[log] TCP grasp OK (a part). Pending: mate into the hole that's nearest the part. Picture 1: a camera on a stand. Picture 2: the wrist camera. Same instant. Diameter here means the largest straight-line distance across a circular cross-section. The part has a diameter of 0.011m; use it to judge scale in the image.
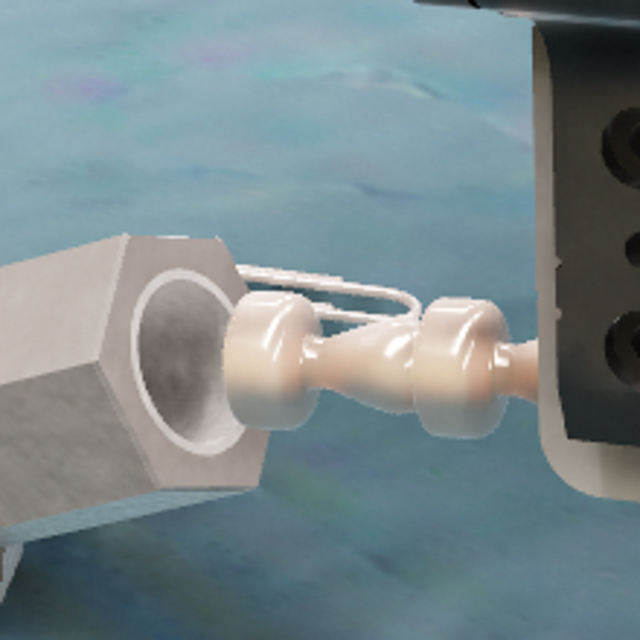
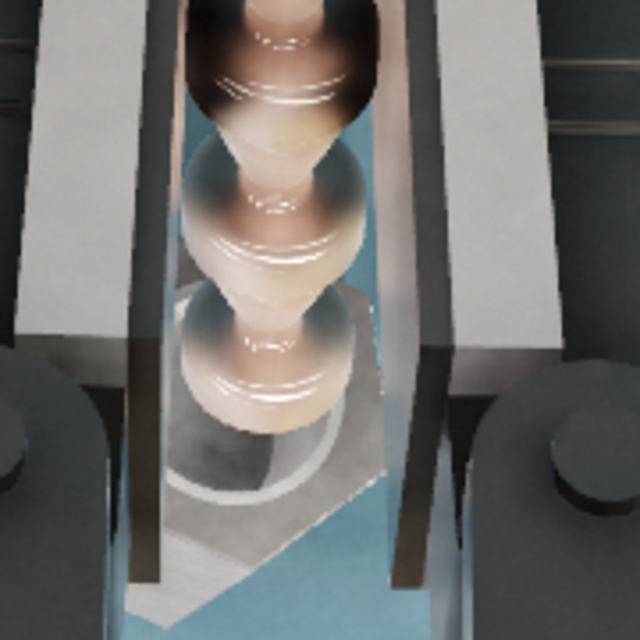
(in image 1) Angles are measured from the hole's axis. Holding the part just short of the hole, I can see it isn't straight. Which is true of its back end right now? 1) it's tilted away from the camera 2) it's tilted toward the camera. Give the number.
1
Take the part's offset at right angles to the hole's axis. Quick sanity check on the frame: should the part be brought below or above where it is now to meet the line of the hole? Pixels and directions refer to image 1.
Above
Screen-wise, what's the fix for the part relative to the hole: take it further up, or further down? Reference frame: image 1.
Take it further up on the screen.
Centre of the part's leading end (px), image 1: (245, 359)
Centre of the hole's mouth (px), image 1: (193, 361)
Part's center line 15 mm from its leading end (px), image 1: (421, 366)
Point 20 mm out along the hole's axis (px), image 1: (384, 314)
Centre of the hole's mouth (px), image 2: (232, 390)
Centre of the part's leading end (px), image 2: (266, 363)
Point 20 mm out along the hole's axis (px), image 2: (305, 323)
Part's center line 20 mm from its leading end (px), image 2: (274, 190)
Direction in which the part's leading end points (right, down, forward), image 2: [-0.11, 0.52, 0.85]
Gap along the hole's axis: 6 mm
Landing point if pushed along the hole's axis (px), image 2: (245, 382)
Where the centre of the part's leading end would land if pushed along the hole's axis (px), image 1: (190, 373)
